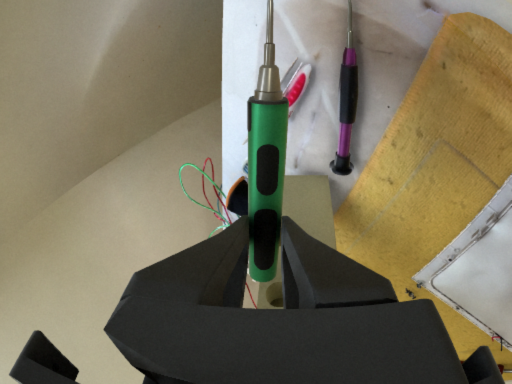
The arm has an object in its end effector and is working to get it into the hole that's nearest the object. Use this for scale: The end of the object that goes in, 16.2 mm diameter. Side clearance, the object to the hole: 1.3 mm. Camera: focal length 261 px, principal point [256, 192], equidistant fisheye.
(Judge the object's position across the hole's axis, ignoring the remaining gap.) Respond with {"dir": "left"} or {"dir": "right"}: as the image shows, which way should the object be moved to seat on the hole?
{"dir": "right"}

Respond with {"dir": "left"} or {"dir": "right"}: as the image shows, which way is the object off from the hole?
{"dir": "left"}

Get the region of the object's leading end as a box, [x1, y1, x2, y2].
[248, 262, 276, 283]

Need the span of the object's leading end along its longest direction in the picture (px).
28 px

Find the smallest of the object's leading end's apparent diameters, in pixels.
21 px

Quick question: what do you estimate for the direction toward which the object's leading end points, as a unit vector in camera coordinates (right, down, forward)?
[-0.01, 0.86, 0.52]

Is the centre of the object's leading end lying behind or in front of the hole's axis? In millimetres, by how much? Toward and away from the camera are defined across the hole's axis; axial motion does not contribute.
Behind, 2.9 mm

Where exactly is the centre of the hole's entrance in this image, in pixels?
[279, 294]

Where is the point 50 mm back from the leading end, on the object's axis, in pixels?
[265, 199]

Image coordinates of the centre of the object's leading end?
[262, 272]

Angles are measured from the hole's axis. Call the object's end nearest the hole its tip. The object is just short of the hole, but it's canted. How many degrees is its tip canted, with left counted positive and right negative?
+7°

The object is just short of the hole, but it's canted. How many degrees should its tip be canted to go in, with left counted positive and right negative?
-7°

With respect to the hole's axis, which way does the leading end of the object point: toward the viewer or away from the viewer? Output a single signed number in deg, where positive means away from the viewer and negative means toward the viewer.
-14

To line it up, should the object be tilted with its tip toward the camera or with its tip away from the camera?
Tilt it 14° with its tip away from the camera.

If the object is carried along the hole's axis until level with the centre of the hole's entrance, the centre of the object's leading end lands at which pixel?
[266, 292]

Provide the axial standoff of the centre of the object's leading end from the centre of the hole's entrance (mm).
29.7 mm
